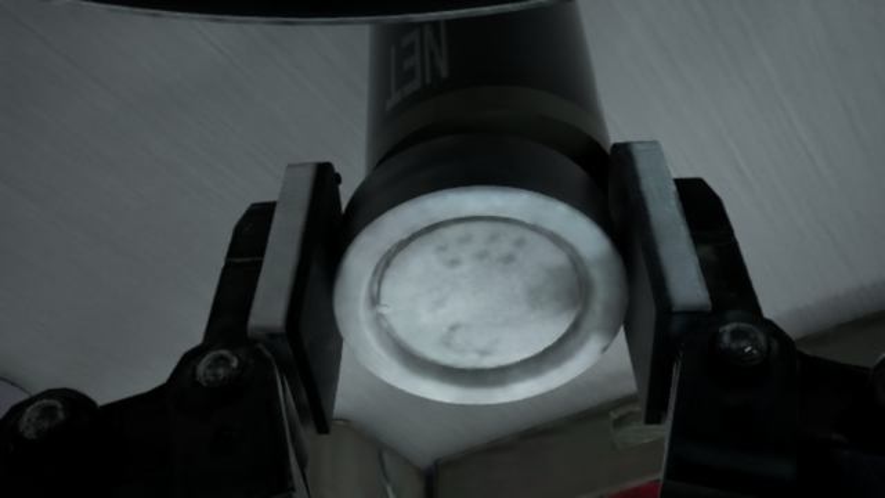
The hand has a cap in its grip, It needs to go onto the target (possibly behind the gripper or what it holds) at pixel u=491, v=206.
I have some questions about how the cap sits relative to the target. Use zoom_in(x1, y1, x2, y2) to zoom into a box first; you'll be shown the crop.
zoom_in(250, 0, 720, 470)
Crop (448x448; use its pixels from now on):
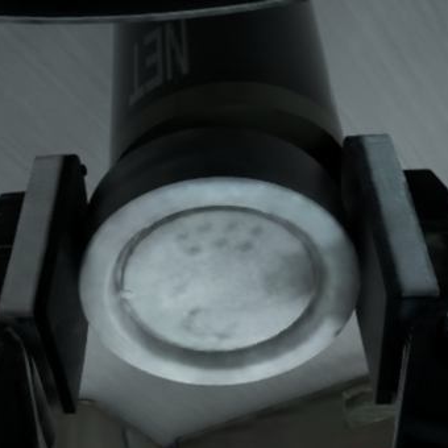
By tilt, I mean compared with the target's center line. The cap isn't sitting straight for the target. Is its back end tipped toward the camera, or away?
Toward
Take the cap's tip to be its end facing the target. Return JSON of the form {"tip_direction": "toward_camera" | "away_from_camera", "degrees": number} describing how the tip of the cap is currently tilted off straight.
{"tip_direction": "away_from_camera", "degrees": 10.4}
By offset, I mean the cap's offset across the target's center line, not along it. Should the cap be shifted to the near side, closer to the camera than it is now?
No
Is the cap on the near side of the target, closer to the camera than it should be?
Yes
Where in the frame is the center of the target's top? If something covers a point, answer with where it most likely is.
(230, 196)
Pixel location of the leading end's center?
(215, 237)
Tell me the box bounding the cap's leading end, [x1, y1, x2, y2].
[84, 126, 345, 327]
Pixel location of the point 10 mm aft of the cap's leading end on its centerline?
(217, 281)
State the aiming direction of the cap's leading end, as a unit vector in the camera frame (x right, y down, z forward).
[-0.01, -0.65, 0.76]
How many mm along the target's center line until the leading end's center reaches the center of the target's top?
11.2 mm
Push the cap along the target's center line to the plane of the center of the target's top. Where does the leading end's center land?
(211, 184)
